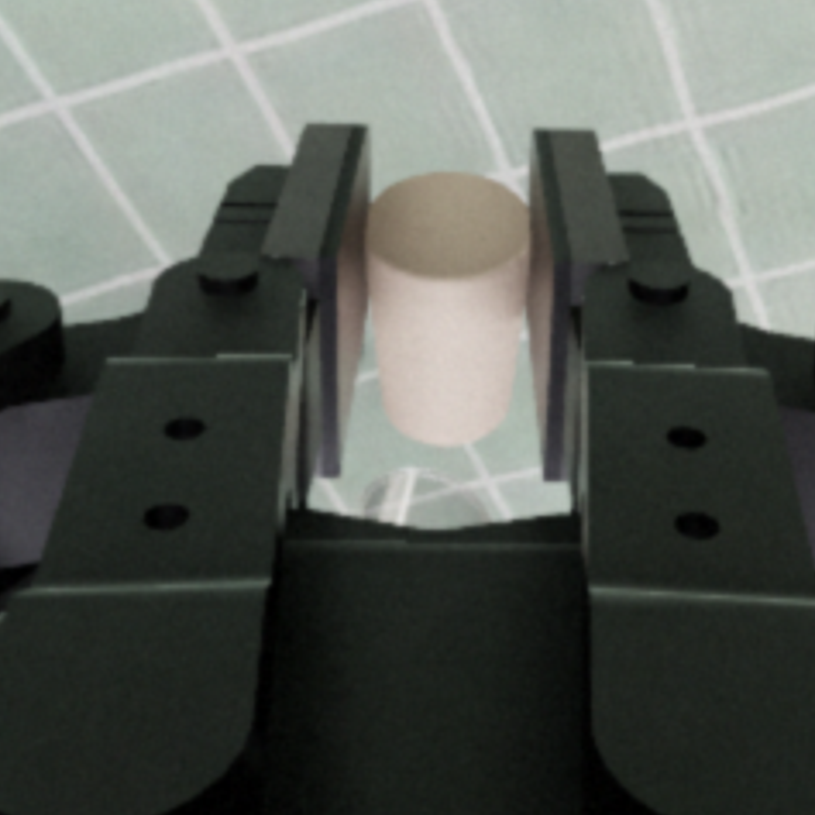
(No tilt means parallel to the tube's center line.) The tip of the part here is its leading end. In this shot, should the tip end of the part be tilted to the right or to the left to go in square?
It should be tilted to the left.
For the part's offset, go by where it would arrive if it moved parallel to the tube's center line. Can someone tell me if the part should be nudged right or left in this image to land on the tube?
It should be nudged right.
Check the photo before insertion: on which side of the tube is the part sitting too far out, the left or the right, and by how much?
The left, 2.2 mm
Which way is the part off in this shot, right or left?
It's off to the left.
